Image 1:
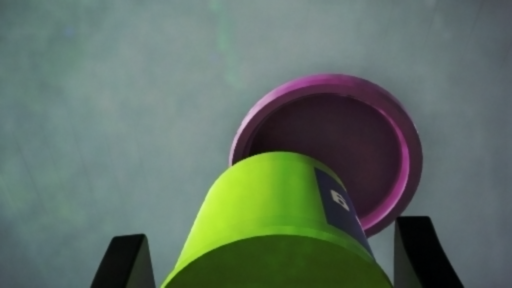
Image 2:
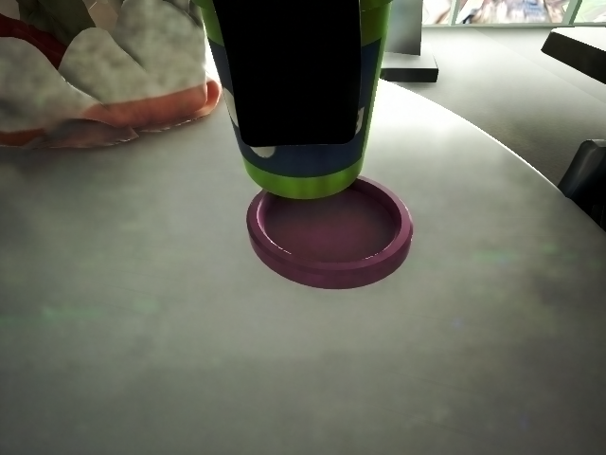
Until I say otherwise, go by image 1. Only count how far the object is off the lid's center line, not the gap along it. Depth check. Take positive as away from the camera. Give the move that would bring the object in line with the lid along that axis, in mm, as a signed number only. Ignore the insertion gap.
-10

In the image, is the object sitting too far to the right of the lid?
No

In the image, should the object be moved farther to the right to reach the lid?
Yes

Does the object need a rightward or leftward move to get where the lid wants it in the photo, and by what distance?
Rightward, 11 mm

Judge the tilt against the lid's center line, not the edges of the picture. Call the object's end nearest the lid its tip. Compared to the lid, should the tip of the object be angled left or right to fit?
Right.

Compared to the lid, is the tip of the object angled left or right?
Left.

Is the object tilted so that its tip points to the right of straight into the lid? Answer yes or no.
no
